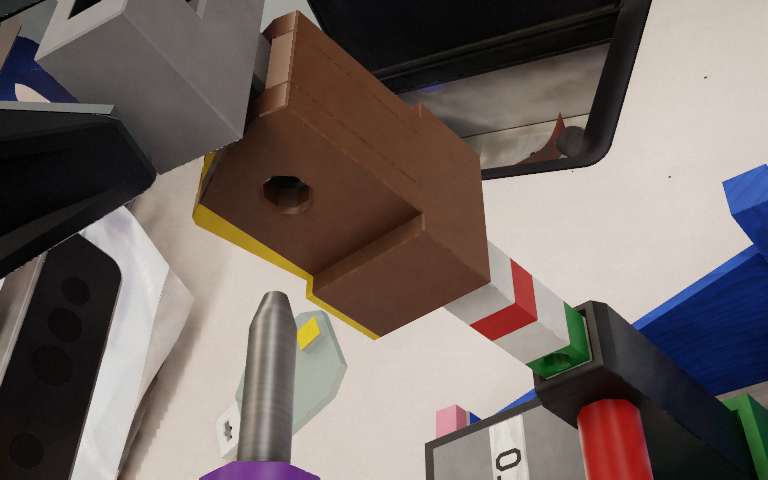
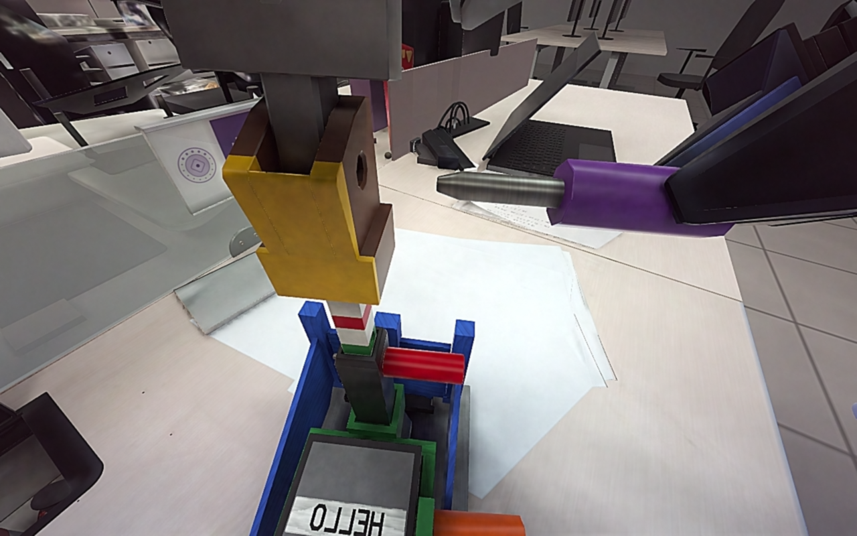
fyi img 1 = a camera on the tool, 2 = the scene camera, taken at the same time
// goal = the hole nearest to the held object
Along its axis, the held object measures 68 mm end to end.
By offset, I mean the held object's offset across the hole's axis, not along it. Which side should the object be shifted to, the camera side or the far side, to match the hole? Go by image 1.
The camera side, 1.9 mm.

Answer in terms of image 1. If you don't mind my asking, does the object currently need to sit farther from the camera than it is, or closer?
closer
